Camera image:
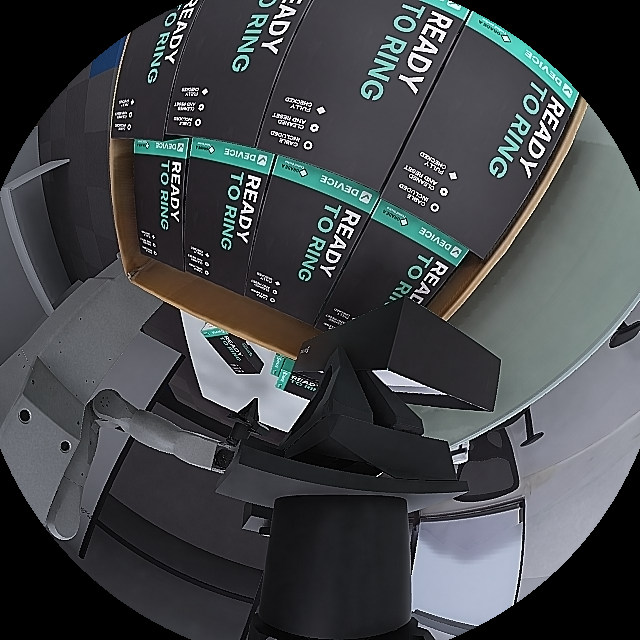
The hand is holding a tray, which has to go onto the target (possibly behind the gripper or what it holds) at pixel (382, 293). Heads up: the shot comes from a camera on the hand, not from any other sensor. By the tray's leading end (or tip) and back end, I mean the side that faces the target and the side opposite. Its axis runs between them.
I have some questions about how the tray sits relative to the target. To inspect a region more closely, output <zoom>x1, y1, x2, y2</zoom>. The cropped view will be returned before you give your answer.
<zoom>220, 110, 590, 480</zoom>
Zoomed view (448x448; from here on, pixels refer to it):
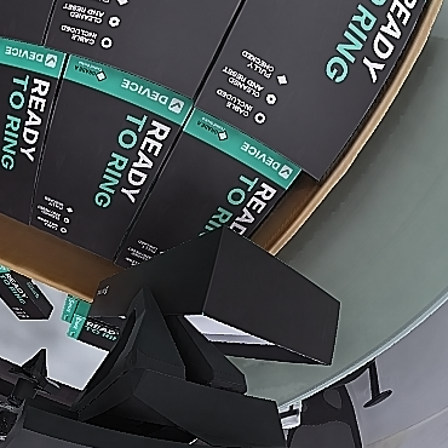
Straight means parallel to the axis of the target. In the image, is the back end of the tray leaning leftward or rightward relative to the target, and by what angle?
Leftward, 11°
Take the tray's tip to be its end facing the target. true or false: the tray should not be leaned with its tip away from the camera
false
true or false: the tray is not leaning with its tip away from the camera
true
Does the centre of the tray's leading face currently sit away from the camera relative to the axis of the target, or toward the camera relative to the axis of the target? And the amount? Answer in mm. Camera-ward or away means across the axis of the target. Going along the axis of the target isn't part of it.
away, 7.0 mm
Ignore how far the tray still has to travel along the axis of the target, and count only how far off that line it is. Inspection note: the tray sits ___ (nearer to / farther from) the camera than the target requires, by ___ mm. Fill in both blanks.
Farther from, 7.0 mm
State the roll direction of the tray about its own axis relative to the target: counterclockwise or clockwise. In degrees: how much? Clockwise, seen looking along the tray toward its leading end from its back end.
clockwise, 8°
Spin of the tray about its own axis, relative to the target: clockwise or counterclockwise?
clockwise
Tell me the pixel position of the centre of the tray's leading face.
(193, 290)
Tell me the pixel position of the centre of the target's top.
(197, 221)
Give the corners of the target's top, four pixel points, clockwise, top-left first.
(196, 102), (304, 167), (193, 299), (112, 264)
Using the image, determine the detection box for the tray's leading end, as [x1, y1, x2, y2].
[100, 223, 341, 314]
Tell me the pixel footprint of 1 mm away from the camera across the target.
0.9
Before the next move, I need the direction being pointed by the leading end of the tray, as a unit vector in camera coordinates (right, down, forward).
[0.33, -0.89, 0.31]
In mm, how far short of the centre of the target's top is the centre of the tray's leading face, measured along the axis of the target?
80.4 mm
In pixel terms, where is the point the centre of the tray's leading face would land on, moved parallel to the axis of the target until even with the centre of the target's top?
(196, 227)
